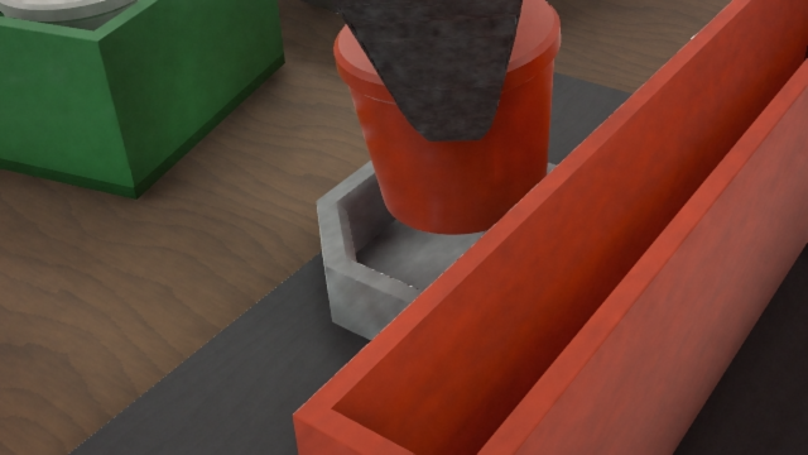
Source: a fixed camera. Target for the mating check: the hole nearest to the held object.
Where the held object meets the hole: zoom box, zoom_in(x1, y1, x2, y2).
zoom_in(320, 20, 720, 420)
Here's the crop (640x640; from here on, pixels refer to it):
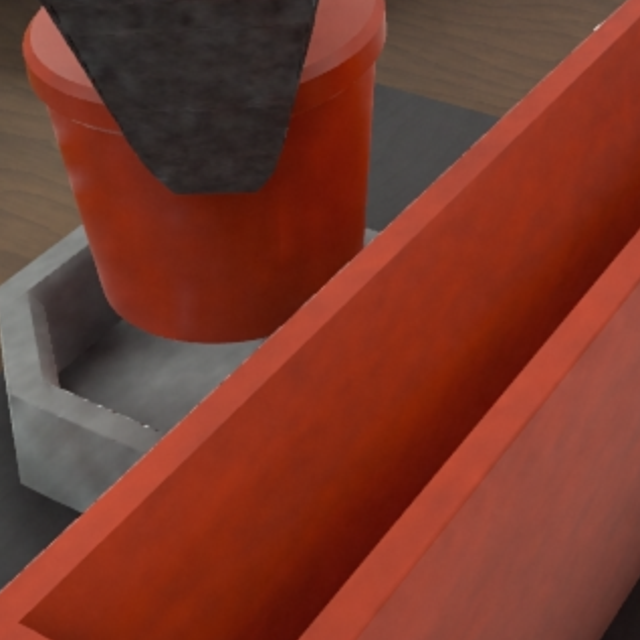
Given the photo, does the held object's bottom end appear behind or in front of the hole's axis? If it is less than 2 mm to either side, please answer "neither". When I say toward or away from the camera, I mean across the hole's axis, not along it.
neither
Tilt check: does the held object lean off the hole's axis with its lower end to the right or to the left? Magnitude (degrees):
right, 5.4°
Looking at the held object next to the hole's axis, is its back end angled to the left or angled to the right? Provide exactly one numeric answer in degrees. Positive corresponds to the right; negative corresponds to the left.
-5.4
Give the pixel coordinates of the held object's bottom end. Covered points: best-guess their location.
(231, 265)
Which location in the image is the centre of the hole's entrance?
(217, 310)
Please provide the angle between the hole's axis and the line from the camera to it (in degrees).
54.3°
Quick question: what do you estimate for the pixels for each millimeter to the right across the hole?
8.0
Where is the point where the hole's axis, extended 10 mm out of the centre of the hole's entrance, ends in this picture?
(216, 243)
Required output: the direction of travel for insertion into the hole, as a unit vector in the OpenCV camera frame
[0.04, 0.80, 0.59]
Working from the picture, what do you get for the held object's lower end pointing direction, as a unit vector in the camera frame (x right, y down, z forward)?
[0.14, 0.80, 0.59]
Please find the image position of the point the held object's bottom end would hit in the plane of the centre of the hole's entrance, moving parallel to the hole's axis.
(231, 308)
